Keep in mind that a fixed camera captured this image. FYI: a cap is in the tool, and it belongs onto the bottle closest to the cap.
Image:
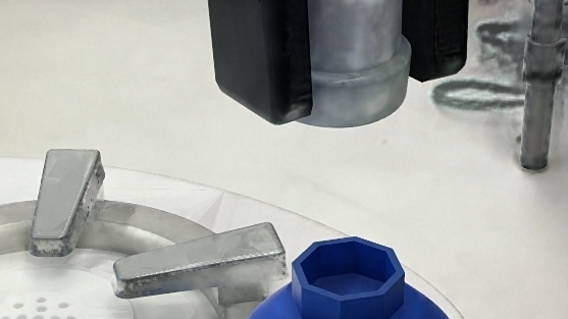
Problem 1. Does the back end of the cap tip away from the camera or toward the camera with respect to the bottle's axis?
Toward
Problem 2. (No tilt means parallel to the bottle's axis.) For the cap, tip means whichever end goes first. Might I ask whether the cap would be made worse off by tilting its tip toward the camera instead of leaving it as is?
No
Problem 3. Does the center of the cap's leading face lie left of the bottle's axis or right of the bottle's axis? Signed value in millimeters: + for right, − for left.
-3
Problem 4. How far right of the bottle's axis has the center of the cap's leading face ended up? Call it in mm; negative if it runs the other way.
-3
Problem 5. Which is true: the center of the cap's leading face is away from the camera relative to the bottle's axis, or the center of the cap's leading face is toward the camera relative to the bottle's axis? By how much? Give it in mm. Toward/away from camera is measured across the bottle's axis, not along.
Away, 5 mm
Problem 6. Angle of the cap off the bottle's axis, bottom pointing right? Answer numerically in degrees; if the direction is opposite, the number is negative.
-4
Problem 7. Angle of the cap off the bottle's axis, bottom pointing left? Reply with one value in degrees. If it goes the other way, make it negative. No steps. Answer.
+4
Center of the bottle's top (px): (347, 266)
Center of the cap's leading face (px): (330, 88)
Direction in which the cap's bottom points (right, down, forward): [-0.02, 0.76, 0.65]
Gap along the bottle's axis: 32 mm
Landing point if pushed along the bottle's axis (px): (330, 251)
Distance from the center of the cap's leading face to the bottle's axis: 6 mm
